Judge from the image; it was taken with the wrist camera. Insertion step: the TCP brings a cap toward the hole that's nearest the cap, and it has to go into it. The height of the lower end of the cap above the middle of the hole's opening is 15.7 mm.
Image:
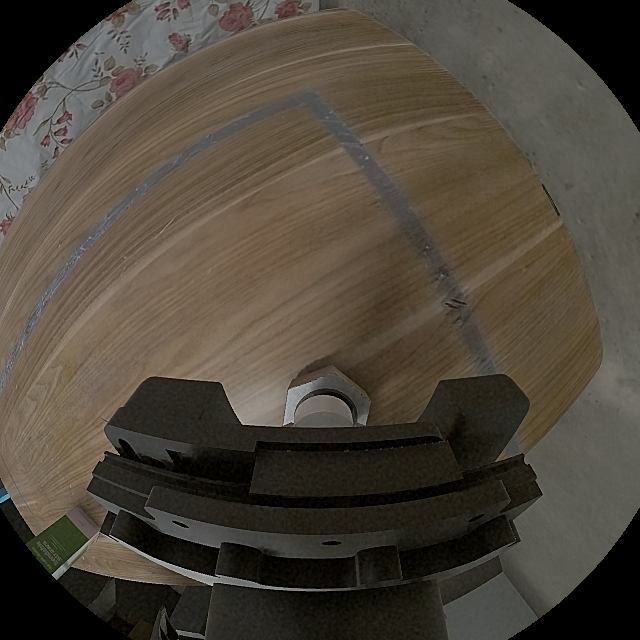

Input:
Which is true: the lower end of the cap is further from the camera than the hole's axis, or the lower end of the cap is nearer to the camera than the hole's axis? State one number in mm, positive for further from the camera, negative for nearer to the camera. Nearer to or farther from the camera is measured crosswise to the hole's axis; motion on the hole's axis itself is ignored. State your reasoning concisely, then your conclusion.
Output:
Leading end at [323, 419], hole at [325, 418]
Gap along the axis ≈ 15.7 mm
Pushed straight in, it lands at [322, 411]
Its miss has a component of 7.5 px nearer to the camera
Scale that way ≈ 1.29 px/mm
Offset = 7.5 / 1.29 = 5.8 mm
Answer: -5.8
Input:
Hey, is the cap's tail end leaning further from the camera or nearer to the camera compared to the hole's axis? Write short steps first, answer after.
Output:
If it were straight, the cap would be seen about 22° from end-on
It's seen about 35° from end-on
Its tail end leans 35 - 22 = 13° further from the camera, so its leading end points nearer to the camera
Answer: Further
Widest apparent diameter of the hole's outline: 58 px
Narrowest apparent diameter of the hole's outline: 53 px
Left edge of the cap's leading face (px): [294, 420]
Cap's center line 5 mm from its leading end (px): [323, 423]
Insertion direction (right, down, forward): [0.00, 0.01, 1.00]
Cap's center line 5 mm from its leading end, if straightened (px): [323, 422]
